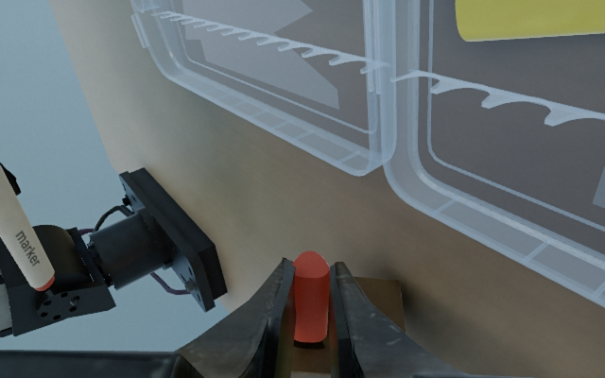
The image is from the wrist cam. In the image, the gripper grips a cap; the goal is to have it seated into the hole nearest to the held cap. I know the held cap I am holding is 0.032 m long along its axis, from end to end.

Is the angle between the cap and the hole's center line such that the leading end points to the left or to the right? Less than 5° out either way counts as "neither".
right
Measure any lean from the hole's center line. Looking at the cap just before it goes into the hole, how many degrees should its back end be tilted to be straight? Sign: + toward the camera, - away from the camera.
+10°
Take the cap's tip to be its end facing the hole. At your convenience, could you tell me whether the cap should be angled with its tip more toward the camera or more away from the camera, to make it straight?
Away
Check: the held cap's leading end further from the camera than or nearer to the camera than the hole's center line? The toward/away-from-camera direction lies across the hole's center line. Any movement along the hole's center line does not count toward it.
nearer
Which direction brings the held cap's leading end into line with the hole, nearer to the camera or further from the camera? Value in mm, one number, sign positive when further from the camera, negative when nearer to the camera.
+3.3
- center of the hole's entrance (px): (309, 327)
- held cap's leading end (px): (308, 328)
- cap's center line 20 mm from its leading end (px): (309, 291)
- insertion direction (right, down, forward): [-0.09, 0.66, 0.75]
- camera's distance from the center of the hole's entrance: 17.2 cm
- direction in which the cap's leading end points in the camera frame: [0.00, 0.79, 0.61]
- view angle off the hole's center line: 25°
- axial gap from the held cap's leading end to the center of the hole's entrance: 6.3 mm
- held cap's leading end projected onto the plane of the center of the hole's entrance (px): (306, 336)
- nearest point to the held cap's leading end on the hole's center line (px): (310, 319)
